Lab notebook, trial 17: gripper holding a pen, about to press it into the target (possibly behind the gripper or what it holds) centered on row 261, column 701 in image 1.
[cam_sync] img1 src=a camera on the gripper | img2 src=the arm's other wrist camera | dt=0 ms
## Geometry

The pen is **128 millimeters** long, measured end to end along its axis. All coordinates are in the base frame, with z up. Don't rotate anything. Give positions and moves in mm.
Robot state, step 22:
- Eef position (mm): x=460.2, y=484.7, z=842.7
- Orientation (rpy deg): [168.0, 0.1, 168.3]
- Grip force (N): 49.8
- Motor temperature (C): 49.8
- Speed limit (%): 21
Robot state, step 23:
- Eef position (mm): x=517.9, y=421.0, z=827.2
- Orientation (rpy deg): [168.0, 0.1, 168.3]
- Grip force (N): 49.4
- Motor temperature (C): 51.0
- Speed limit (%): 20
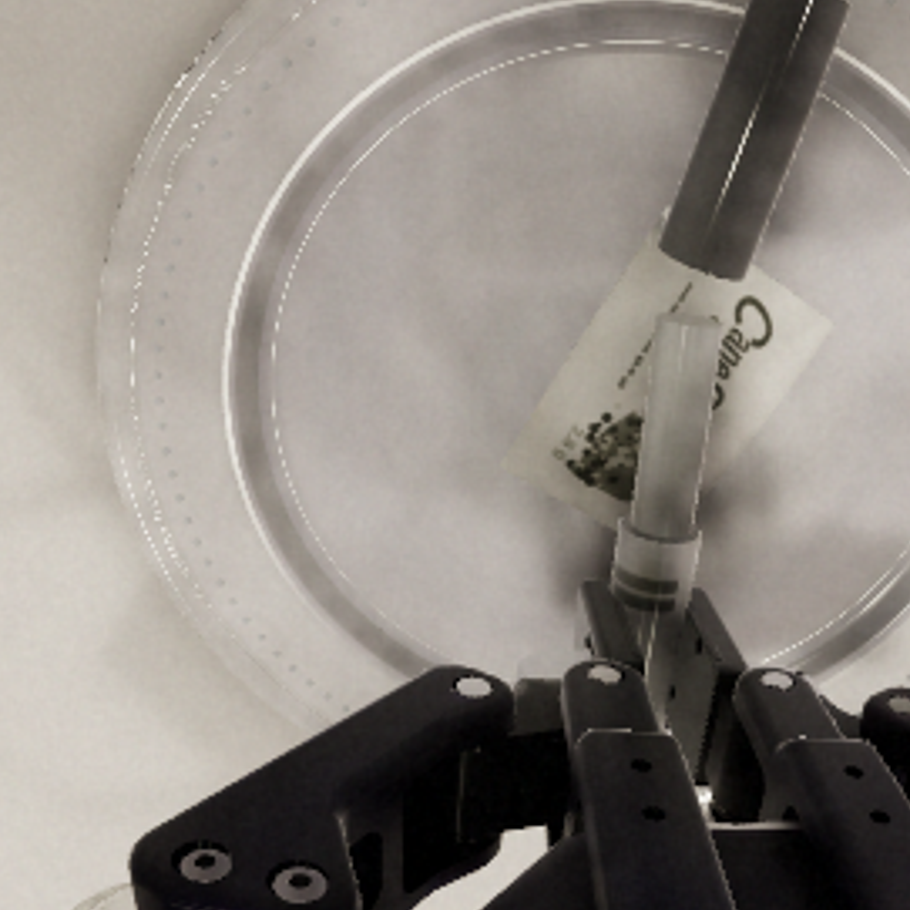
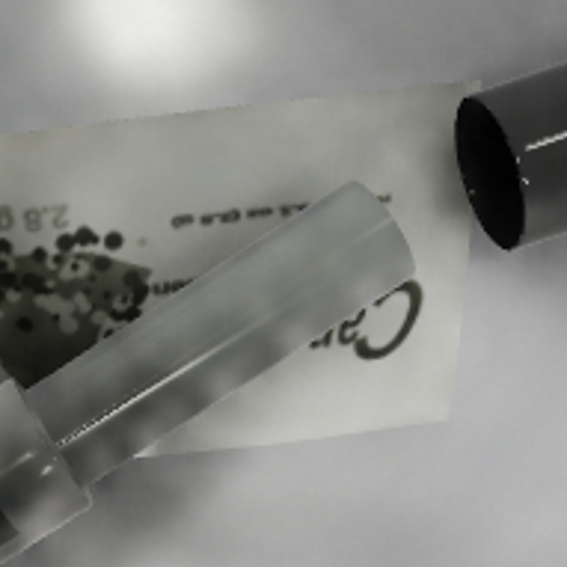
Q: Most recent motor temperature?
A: 51.0 C

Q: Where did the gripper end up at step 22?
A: x=460.2, y=484.7, z=842.7

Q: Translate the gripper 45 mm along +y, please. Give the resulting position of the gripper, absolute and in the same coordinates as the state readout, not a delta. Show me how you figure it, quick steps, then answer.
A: Now at x=517.9, y=421.0, z=827.2
Move by x=0.0, y=45.0, z=0.0
x: 517.9 + 0.0 = 517.9
y: 421.0 + 45.0 = 466.0
z: 827.2 + 0.0 = 827.2
Final answer: x=517.9, y=466.0, z=827.2
